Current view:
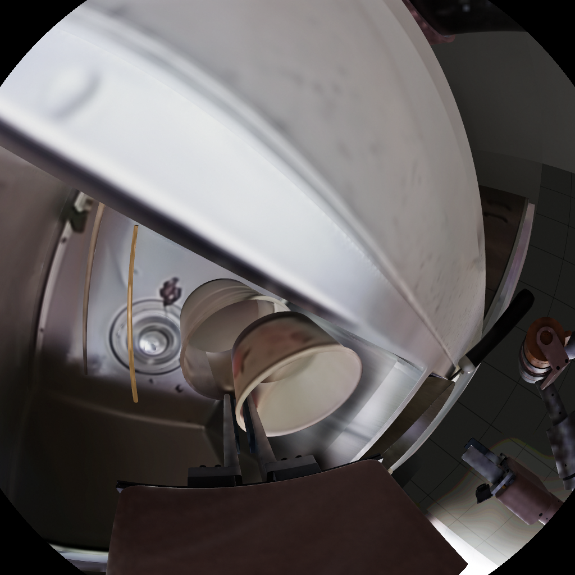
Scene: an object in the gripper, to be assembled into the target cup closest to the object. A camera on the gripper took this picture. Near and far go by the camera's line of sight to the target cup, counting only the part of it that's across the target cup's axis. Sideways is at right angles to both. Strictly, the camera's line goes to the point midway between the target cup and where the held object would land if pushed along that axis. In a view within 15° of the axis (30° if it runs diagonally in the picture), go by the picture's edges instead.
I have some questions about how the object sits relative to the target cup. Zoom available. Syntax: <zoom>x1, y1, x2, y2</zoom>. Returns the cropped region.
<zoom>120, 170, 370, 420</zoom>
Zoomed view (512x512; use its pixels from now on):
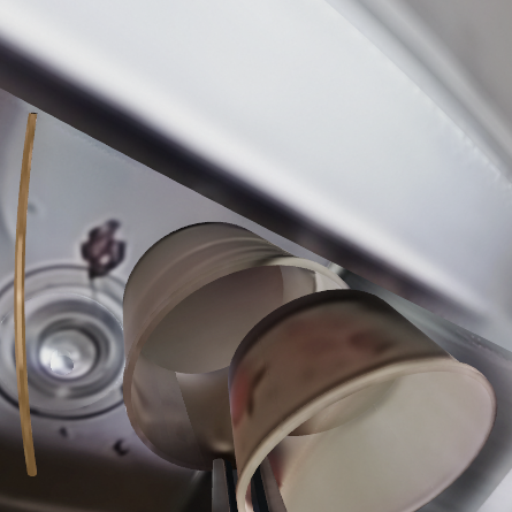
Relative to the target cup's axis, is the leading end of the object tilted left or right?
right
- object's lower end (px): (320, 367)
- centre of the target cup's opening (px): (255, 379)
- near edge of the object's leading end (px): (279, 306)
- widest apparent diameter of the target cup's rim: 247 px
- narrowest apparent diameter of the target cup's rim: 181 px
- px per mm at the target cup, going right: 2.0
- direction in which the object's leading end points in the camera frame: [-0.38, -0.46, 0.80]
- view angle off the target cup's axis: 44.8°
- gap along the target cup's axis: 12.6 mm
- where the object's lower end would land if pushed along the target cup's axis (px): (307, 353)
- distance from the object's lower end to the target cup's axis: 29.6 mm
